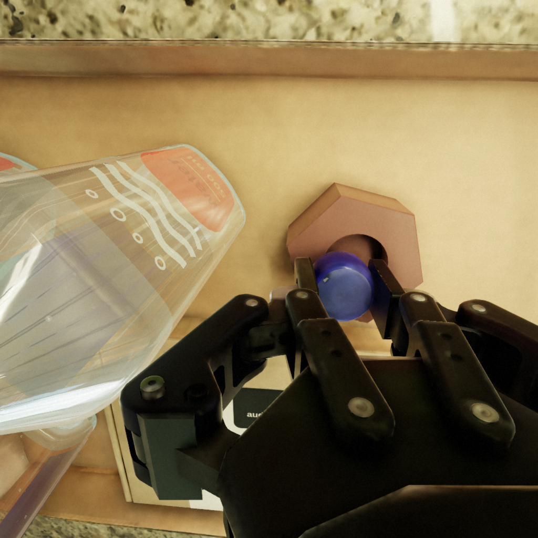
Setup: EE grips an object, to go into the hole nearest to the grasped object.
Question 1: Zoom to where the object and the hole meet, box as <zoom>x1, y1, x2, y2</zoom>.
<zoom>280, 170, 470, 360</zoom>
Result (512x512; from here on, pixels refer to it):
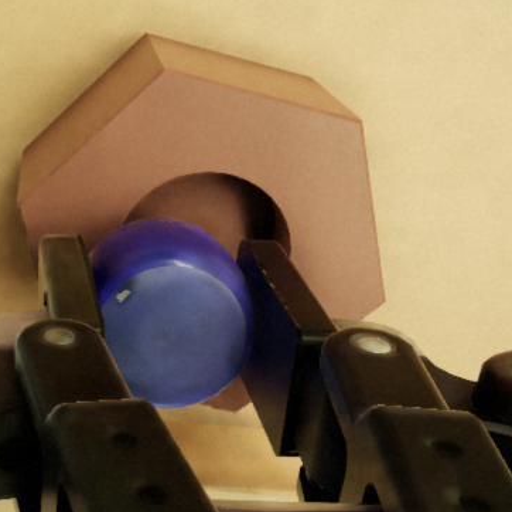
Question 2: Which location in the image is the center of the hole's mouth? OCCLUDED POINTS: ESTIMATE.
(202, 254)
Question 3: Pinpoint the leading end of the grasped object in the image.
(155, 291)
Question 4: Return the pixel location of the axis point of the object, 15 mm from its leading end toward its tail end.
(165, 321)
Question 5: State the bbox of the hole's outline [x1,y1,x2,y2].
[115, 171, 290, 330]
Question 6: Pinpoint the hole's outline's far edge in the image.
(223, 327)
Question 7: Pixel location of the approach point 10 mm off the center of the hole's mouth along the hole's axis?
(210, 276)
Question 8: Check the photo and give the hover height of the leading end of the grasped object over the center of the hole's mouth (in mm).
1.7
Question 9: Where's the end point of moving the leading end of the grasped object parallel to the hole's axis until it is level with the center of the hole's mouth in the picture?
(154, 287)
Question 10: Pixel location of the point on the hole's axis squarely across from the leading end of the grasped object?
(203, 258)
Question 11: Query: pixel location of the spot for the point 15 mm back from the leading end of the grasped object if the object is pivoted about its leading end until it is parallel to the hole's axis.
(164, 328)
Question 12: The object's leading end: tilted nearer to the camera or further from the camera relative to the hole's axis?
further
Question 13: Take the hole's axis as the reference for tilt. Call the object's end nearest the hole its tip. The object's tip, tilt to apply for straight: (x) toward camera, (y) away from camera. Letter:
x
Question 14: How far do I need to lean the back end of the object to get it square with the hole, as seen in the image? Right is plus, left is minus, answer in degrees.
-2°
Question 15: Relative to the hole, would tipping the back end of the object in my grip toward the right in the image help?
No
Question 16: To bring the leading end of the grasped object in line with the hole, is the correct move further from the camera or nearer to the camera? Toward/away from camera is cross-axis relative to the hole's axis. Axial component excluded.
nearer
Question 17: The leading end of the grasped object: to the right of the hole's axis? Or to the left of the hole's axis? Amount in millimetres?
10.1 mm left
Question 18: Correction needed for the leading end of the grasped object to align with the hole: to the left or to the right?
right
